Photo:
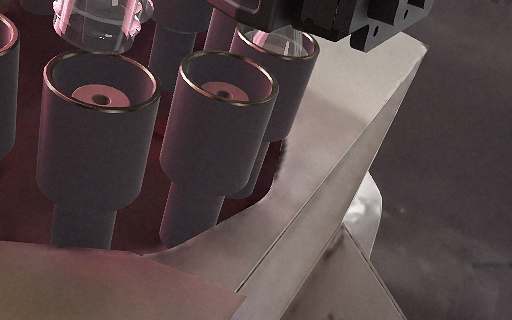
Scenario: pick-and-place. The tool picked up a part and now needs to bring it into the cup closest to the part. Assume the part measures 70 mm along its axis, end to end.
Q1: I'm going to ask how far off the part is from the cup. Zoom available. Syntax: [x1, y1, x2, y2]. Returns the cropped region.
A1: [0, 0, 270, 270]
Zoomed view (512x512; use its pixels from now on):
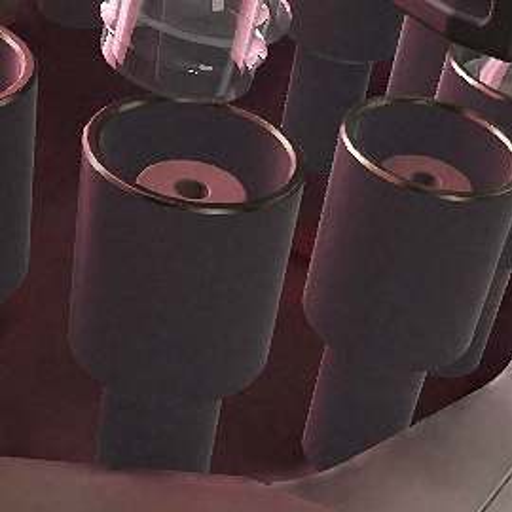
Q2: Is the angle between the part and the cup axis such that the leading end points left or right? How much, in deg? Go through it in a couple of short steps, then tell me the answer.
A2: Leading end at (178, 60)
10 mm back along its center line: (191, 8)
If it were straight, that would be at (185, 5)
The difference has a component of 6.4 px right
At about 6.39 px/mm, that's 6.4 / 6.39 = 1.0 mm
Its rear end leans asin(1.0 / 10) = 6° that way, so its leading end points left
Answer: left, 6°
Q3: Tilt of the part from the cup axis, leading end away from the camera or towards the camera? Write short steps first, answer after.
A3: Leading end at (178, 60)
10 mm back along its center line: (191, 8)
If it were straight, that would be at (185, 5)
The difference has a component of 0.8 px towards the camera
At about 2.64 px/mm, that's 0.8 / 2.64 = 0.3 mm
Its rear end leans asin(0.3 / 10) = 2° that way, so its leading end points away from the camera
Answer: away
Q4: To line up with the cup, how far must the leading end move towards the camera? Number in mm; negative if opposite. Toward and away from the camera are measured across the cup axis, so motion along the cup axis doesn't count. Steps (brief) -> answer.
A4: Leading end at (178, 60), cup at (198, 146)
Gap along the axis ≈ 16.6 mm
Pushed straight in, it lands at (167, 144)
Its miss has a component of 2.6 px towards the camera
Scale that way ≈ 2.94 px/mm
Offset = 2.6 / 2.94 = 0.9 mm
Answer: -0.9
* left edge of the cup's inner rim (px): (98, 130)
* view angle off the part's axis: 61°
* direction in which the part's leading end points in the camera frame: [-0.36, 0.74, 0.57]
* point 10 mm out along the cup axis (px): (205, 97)
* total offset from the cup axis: 5.3 mm
